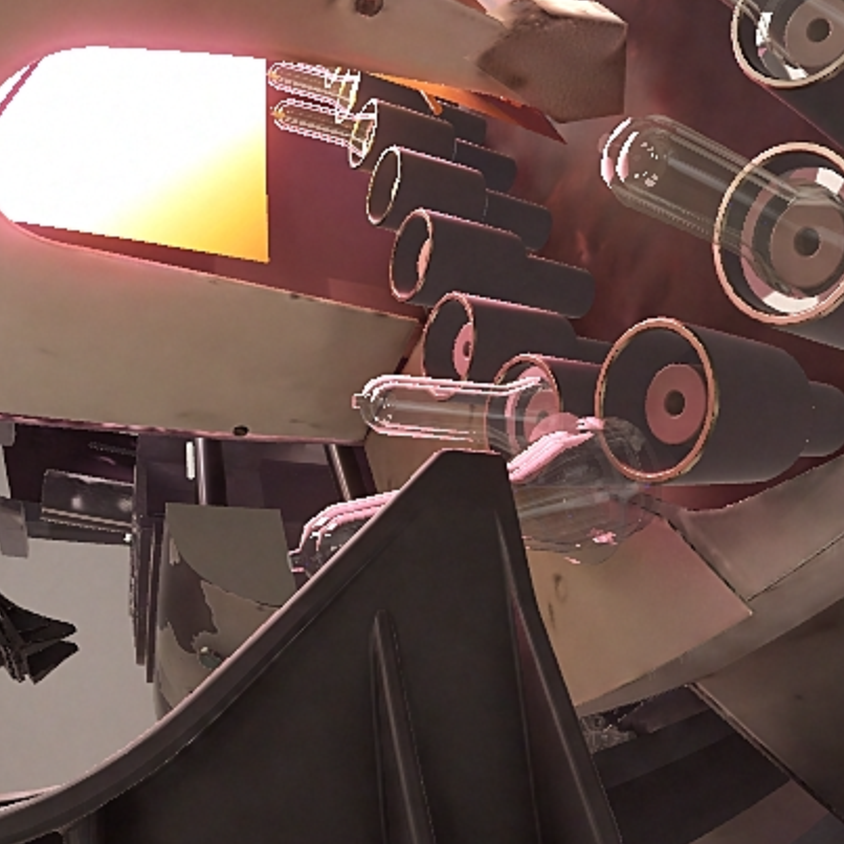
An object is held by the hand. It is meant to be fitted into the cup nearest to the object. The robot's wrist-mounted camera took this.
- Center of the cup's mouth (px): (649, 400)
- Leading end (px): (619, 475)
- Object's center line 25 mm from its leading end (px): (522, 504)
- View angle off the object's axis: 49°
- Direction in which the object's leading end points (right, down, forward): [0.87, -0.11, 0.49]
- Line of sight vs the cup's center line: 43°
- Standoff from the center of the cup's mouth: 0.0127 m
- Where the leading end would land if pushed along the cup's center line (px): (658, 475)
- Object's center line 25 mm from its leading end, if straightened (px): (524, 474)
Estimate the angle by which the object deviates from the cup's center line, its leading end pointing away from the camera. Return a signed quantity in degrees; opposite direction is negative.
-1
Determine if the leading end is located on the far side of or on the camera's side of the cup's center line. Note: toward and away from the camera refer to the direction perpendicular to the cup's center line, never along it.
Camera's side
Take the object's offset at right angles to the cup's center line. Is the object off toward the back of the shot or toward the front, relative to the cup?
Toward the front
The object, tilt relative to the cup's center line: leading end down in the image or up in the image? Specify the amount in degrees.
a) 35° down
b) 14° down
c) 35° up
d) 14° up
d
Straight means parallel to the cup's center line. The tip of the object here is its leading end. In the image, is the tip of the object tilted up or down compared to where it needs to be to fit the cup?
up
